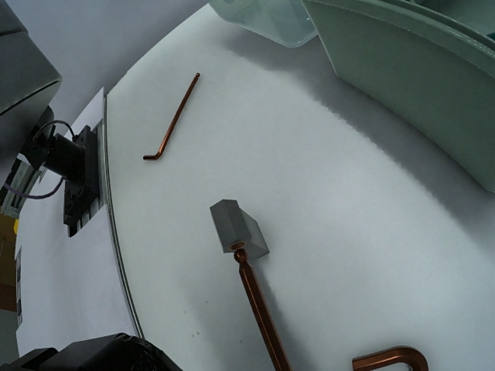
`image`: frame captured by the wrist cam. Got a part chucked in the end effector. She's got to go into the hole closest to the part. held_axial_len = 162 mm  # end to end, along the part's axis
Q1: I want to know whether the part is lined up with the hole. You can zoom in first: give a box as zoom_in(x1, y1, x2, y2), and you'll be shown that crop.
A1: zoom_in(200, 200, 300, 300)
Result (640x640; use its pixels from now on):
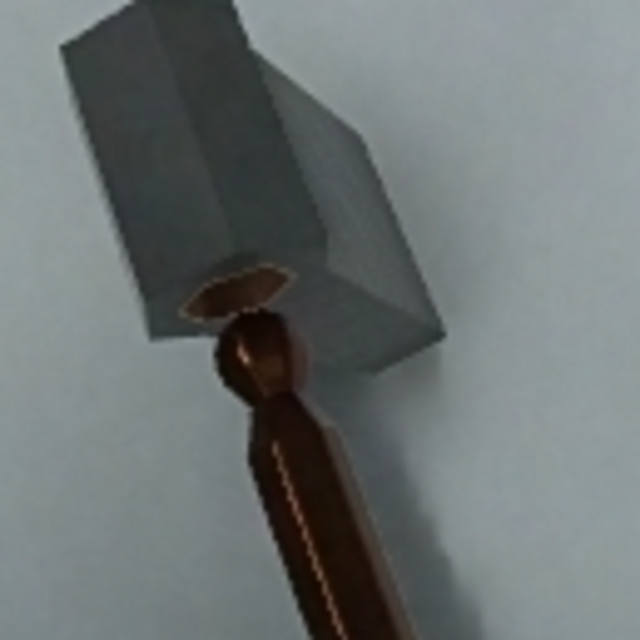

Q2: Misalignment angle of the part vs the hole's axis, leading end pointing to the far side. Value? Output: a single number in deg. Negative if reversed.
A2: -1
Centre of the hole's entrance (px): (237, 294)
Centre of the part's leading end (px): (248, 317)
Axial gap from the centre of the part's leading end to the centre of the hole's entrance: 0.26 cm
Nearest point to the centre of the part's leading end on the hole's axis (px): (246, 319)
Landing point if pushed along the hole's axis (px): (239, 293)
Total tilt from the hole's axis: 2°
